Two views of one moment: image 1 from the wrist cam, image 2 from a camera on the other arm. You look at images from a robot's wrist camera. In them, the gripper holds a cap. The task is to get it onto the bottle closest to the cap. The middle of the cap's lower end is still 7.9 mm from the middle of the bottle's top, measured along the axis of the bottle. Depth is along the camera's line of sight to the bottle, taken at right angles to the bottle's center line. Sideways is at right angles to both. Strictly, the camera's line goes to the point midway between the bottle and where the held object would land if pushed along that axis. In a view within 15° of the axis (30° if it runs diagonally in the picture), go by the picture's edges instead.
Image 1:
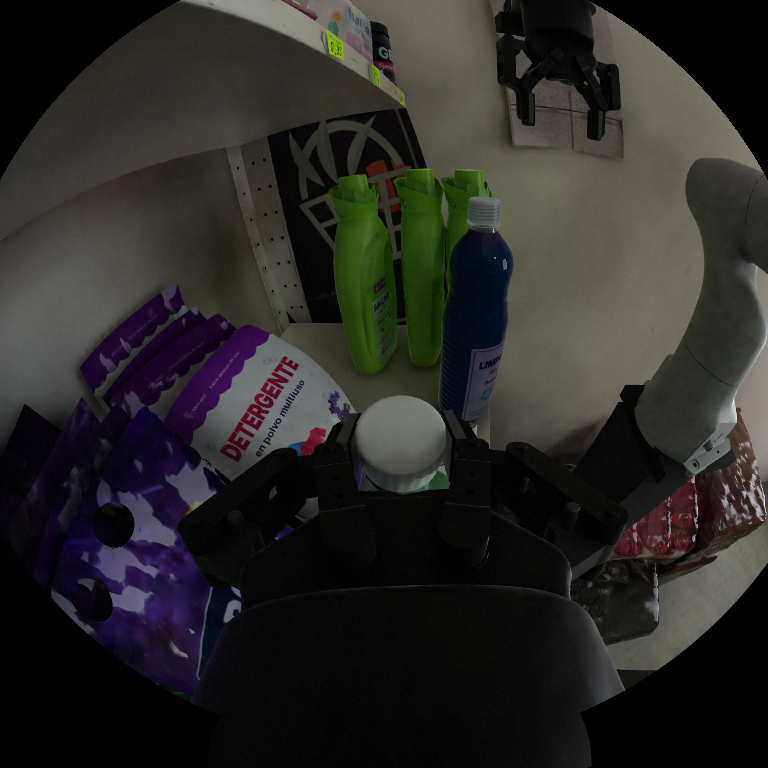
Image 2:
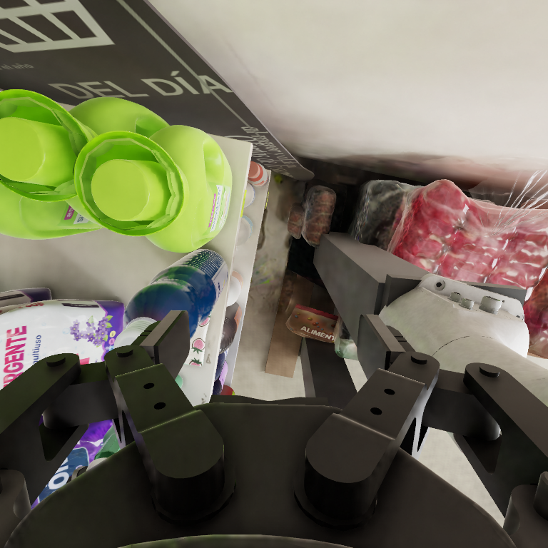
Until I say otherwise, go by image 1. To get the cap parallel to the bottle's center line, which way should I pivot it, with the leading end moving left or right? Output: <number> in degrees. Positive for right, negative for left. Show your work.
Leading end at (400, 456)
30 mm back along its center line: (401, 435)
If it were straight, that would be at (397, 422)
The difference has a component of 2.5 px right
At about 2.16 px/mm, that's 2.5 / 2.16 = 1.2 mm
Its tail end leans asin(1.2 / 30) = 2° that way, so its leading end points left
Final answer: 2
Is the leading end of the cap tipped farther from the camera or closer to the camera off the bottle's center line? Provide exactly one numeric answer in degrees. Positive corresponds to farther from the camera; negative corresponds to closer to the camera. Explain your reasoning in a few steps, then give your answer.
If it were straight, the cap would be seen about 32° from end-on
It's seen about 19° from end-on
Its tail end leans 32 - 19 = 13° closer to the camera, so its leading end points farther from the camera
Final answer: 13
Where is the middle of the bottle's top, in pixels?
(396, 463)
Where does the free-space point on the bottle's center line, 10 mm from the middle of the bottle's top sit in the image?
(395, 454)
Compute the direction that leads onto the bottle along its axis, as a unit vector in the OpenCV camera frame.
[0.10, 0.71, 0.69]
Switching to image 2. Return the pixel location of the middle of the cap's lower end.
(108, 469)
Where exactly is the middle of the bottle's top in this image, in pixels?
(109, 463)
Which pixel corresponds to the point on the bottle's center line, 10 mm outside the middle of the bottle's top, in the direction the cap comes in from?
(104, 470)
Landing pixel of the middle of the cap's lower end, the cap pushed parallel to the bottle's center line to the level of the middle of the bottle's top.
(111, 463)
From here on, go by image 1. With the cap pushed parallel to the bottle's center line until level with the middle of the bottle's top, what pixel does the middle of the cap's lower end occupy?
(401, 463)
